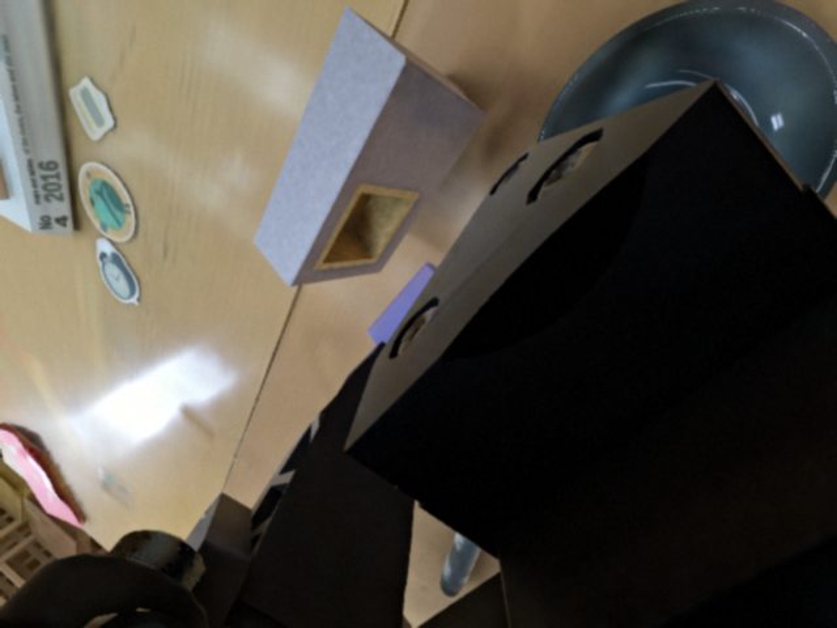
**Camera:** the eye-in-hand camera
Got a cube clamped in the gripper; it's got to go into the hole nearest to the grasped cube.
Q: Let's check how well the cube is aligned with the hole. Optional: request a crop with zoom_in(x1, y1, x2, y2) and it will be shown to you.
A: zoom_in(230, 170, 490, 430)
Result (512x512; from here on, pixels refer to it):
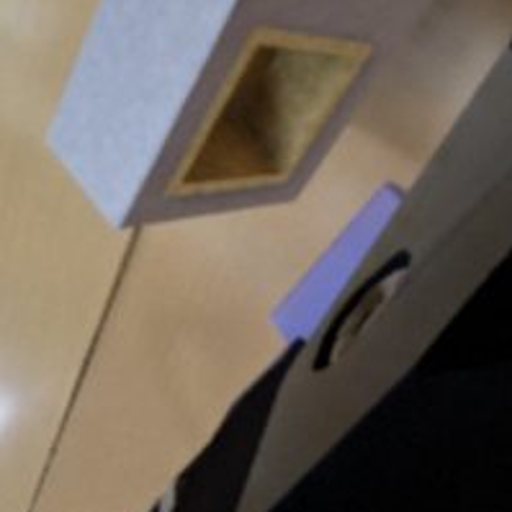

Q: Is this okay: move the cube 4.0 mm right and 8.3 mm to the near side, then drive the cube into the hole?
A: Not yet. That move goes the wrong way. Swing the cube's rear end 11° to the far side, pivoting on its leading end. Roll it 13° counterclockwise, as seen from its rear end. Move the cube 4.0 mm right and 8.3 mm to the far side. Then slide it straight in.

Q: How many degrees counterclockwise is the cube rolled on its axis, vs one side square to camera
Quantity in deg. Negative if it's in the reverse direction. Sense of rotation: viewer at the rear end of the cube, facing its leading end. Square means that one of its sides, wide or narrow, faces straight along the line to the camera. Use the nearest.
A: +19
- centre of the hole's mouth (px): (272, 118)
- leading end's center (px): (370, 260)
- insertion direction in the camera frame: [-0.64, -0.73, 0.25]
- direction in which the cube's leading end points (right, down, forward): [-0.57, -0.71, 0.42]
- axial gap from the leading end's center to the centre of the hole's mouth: 36.9 mm
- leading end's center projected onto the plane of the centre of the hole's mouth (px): (241, 116)
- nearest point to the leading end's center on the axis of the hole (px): (395, 254)
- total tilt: 11°
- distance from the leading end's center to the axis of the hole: 9.2 mm
